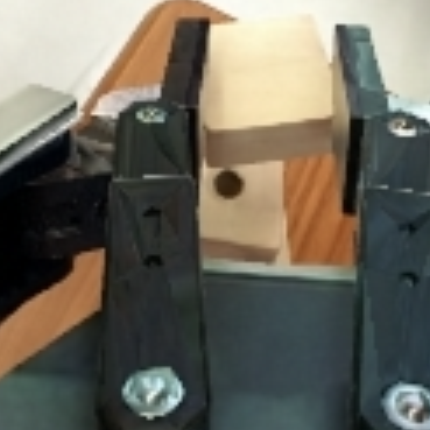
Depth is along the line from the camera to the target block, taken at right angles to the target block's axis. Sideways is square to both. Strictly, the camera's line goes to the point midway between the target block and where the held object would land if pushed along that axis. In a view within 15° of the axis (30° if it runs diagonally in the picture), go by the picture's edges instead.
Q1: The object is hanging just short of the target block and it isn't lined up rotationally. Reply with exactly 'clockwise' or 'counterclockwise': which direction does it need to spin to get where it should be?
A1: clockwise
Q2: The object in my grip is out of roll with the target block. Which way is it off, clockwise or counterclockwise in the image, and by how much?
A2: Counterclockwise, by 12°.
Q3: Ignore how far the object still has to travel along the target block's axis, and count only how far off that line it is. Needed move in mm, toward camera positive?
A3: 1.5 mm
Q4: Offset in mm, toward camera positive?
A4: -1.5 mm
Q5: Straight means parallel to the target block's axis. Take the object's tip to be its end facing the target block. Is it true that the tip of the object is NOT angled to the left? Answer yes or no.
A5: yes
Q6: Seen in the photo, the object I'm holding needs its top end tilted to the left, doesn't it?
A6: No
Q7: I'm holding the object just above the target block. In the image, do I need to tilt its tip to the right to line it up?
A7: No
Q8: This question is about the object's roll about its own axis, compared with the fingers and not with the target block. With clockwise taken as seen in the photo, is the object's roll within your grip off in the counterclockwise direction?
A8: Yes
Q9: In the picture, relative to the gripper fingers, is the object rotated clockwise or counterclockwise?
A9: It's rotated counterclockwise.
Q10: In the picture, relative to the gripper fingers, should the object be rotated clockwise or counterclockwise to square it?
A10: It should be rotated clockwise.
